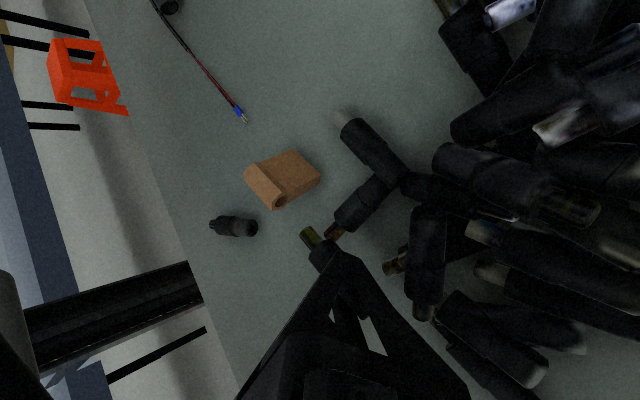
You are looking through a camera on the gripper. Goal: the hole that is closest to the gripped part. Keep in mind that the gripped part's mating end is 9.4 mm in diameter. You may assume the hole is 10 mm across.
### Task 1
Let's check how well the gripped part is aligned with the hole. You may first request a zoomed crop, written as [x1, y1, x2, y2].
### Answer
[260, 180, 370, 290]
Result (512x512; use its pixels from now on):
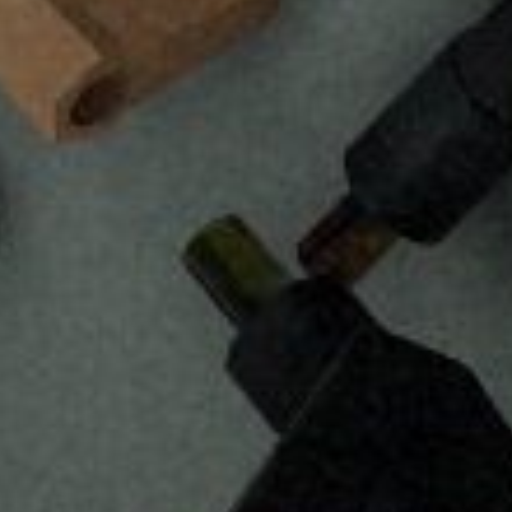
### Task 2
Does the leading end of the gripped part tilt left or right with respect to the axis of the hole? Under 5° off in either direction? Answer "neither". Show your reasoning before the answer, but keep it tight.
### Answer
Leading end at (209, 238)
30 mm back along its center line: (364, 421)
If it were straight, that would be at (372, 414)
The difference has a component of 9.8 px left
At about 8.69 px/mm, that's 9.8 / 8.69 = 1.1 mm
Its back end leans asin(1.1 / 30) = 2° that way, so its leading end points right
Answer: neither
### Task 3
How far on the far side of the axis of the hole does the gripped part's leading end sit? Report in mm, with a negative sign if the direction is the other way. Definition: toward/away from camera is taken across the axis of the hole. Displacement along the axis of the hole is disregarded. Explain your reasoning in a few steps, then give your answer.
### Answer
Leading end at (209, 238), hole at (100, 99)
Gap along the axis ≈ 26.5 mm
Pushed straight in, it lands at (83, 102)
Its miss has a component of 9.4 px closer to the camera
Scale that way ≈ 3.69 px/mm
Offset = 9.4 / 3.69 = 2.5 mm
Answer: -2.5
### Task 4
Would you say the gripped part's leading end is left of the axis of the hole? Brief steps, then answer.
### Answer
Leading end at (209, 238), hole at (100, 99)
Gap along the axis ≈ 26.5 mm
Pushed straight in, it lands at (83, 102)
Its miss has a component of 14.3 px left
Scale that way ≈ 7.54 px/mm
Offset = 14.3 / 7.54 = 1.9 mm
Answer: yes
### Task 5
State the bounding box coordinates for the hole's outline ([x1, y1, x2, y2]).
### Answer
[69, 71, 130, 127]
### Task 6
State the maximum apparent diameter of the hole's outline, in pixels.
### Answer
74
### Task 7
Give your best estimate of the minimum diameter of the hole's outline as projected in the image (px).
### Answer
36
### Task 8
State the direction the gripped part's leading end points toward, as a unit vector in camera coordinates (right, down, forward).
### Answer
[-0.62, -0.66, 0.42]
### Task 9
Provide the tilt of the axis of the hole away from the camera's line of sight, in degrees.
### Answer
61
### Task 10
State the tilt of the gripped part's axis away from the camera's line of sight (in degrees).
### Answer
68
